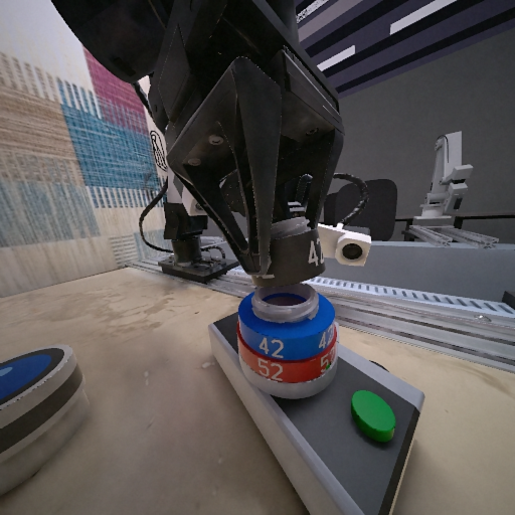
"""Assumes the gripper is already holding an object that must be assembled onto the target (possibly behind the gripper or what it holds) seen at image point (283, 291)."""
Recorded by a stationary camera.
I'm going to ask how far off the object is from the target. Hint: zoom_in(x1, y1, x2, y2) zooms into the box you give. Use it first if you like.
zoom_in(230, 210, 360, 340)
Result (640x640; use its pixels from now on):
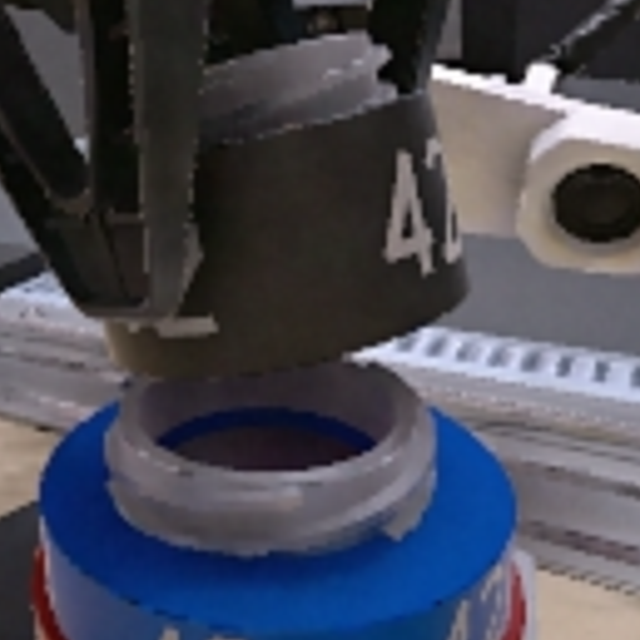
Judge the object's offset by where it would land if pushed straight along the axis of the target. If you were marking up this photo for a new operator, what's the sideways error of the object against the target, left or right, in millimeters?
Right, 3.0 mm
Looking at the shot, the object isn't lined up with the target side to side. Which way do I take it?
Left
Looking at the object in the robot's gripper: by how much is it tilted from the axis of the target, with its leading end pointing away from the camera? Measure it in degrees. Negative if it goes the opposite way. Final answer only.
-7
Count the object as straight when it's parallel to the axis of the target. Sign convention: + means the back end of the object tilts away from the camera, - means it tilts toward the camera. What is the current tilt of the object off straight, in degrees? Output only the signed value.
+7
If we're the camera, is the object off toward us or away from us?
away from us
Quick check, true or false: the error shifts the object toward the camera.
False
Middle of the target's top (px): (262, 403)
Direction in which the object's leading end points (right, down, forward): [0.24, 0.97, 0.10]
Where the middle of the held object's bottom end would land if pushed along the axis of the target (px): (283, 363)
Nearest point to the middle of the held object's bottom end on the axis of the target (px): (260, 351)
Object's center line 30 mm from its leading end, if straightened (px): (277, 103)
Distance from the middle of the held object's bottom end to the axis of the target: 12.7 mm
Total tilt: 13°
